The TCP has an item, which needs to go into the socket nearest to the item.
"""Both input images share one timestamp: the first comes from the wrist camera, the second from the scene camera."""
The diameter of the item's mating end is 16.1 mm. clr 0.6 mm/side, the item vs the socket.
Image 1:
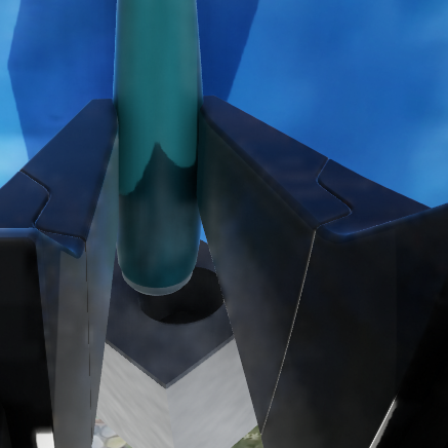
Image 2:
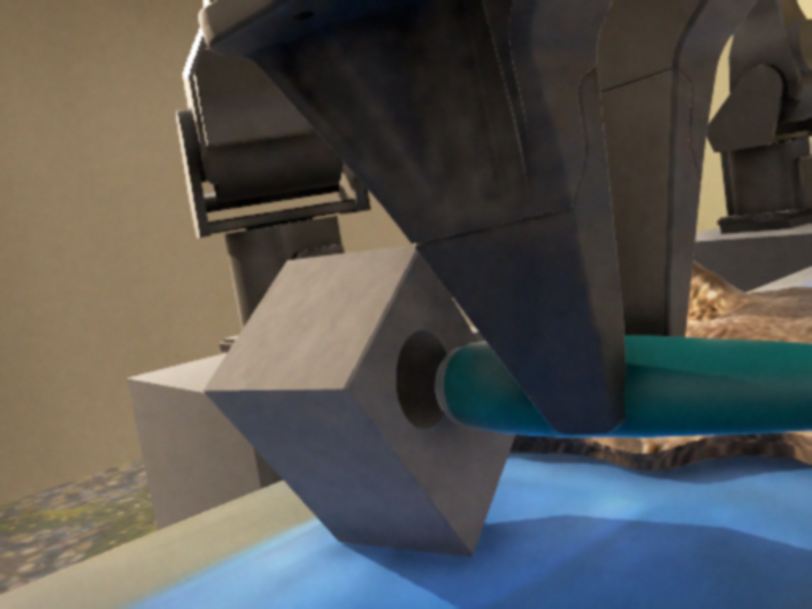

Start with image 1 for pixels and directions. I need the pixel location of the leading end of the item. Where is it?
(156,278)
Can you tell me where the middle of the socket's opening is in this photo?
(182,293)
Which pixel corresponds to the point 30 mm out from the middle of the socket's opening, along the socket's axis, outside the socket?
(165,159)
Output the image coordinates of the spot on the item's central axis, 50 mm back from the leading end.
(157,29)
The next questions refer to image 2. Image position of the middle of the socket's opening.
(424,379)
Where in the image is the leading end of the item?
(453,385)
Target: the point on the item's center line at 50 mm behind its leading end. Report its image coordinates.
(730,386)
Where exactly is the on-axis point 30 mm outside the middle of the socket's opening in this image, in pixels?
(583,376)
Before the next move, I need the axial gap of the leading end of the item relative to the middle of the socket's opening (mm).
2.9 mm
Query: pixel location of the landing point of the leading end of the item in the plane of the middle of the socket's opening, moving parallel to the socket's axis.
(439,385)
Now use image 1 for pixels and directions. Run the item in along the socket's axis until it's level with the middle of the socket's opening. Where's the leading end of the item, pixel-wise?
(158,290)
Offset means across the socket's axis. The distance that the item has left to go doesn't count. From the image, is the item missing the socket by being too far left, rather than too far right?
Yes
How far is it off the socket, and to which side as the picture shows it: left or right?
4.5 mm to the left
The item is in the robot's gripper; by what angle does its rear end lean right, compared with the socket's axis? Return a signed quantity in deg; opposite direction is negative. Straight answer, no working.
7.1
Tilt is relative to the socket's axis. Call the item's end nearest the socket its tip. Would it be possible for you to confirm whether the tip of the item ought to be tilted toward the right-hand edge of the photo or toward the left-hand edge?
It ought to be tilted toward the right-hand edge.
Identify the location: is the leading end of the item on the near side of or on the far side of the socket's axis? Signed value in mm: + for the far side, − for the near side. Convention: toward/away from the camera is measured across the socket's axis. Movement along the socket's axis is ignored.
2.1
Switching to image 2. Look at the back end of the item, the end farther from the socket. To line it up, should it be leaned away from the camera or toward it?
Away
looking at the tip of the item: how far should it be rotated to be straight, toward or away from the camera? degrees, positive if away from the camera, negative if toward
-7.2°
